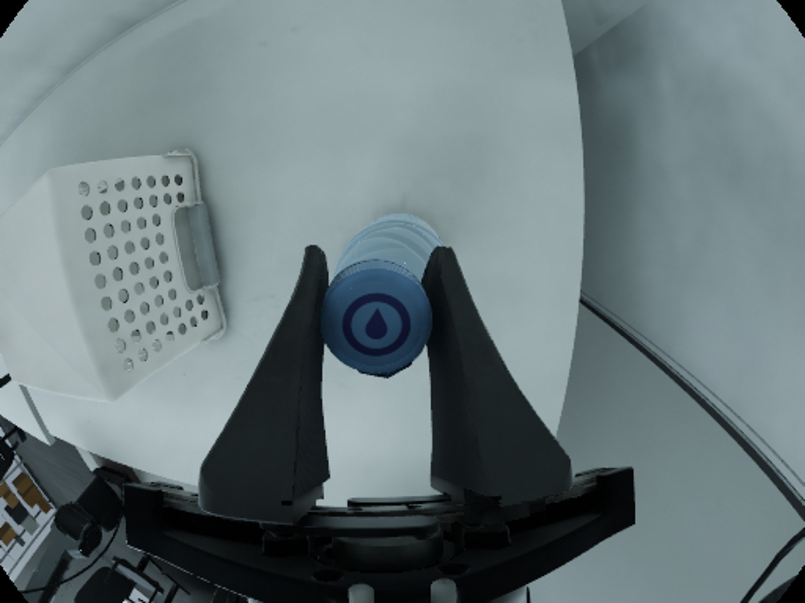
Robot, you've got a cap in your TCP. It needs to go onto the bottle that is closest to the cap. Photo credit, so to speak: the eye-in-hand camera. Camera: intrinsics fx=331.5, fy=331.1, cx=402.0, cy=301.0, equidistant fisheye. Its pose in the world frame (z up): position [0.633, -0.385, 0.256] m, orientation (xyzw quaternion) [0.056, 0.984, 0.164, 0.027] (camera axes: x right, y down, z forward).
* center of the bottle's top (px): (378, 345)
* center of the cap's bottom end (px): (375, 308)
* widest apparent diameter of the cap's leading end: 103 px
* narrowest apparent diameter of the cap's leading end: 96 px
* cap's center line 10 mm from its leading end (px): (376, 321)
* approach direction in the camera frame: [0.03, -0.33, 0.94]
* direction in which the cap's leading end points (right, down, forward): [-0.10, -0.32, 0.94]
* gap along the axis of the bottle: 2.8 mm
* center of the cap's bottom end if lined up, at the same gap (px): (377, 349)
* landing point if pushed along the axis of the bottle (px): (376, 305)
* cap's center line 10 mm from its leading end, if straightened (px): (371, 321)
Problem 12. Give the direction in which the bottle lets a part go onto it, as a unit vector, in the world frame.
[0.00, 0.00, -1.00]
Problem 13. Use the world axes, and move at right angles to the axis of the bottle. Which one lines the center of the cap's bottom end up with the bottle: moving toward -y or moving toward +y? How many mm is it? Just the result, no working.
13.7 mm +y
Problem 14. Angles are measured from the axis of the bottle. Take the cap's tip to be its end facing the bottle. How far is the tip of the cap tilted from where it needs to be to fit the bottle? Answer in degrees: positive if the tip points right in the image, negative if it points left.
-7°
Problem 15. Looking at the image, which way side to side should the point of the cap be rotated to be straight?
Right
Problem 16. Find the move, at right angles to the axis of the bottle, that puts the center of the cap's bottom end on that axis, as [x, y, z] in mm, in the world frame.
[1.3, 13.7, 0.0]
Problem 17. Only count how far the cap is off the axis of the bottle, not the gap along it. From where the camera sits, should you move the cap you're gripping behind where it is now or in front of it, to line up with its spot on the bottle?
Behind
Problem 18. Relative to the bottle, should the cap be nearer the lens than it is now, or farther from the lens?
Farther
